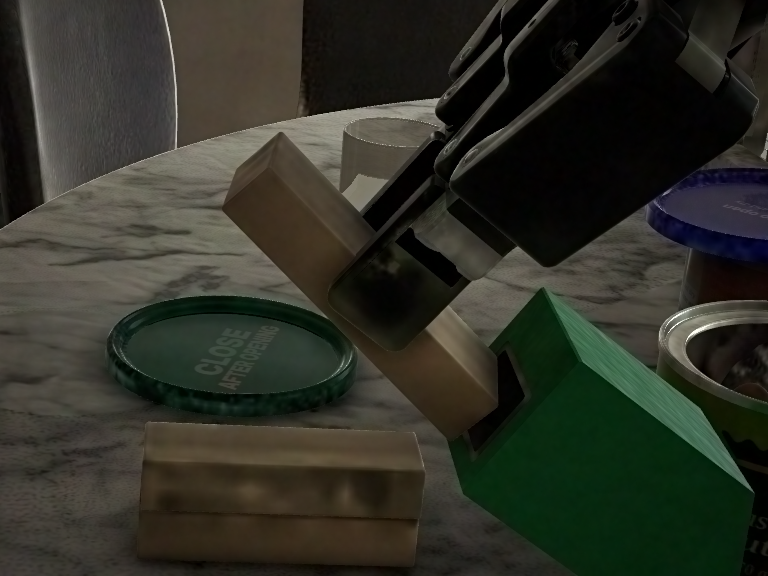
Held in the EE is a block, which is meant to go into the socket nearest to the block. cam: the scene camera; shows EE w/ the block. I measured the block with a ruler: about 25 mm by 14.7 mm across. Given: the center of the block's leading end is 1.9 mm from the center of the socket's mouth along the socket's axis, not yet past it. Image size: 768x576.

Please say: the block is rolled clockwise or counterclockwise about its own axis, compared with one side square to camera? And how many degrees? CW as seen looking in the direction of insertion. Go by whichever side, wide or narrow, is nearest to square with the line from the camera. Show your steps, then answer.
Across its leading end, its midline runs from (451, 417) to (499, 381)
Square to the camera, that would run from (452, 421) to (497, 377)
So it's rolled about 19° clockwise
So: Clockwise, 19 deg
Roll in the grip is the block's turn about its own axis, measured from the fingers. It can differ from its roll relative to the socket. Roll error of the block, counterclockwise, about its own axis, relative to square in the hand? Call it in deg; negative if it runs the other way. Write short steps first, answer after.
Across its leading end, its midline runs from (451, 417) to (499, 381)
Square in the fingers, that would run from (451, 417) to (499, 380)
So it's rolled about 1° clockwise
So: -1
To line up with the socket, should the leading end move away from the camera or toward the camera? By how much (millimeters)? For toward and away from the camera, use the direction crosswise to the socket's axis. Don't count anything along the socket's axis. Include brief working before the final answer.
Leading end at (475, 399), socket at (490, 399)
Gap along the axis ≈ 1.9 mm
Pushed straight in, it lands at (481, 403)
Its miss has a component of 4.7 px away from the camera
Scale that way ≈ 1.64 px/mm
Offset = 4.7 / 1.64 = 2.9 mm
So: Toward, 2.9 mm
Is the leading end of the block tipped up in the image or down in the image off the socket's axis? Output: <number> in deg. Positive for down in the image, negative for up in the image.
9
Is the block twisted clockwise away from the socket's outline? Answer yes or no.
Yes
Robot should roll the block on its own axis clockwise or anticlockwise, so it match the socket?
anticlockwise
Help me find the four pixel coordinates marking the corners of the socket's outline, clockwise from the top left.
(505, 348), (525, 396), (474, 452), (458, 401)
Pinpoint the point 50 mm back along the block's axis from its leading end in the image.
(329, 249)
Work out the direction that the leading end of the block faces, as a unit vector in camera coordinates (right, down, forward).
[0.67, 0.69, 0.28]
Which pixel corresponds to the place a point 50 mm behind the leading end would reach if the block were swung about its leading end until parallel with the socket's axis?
(307, 275)
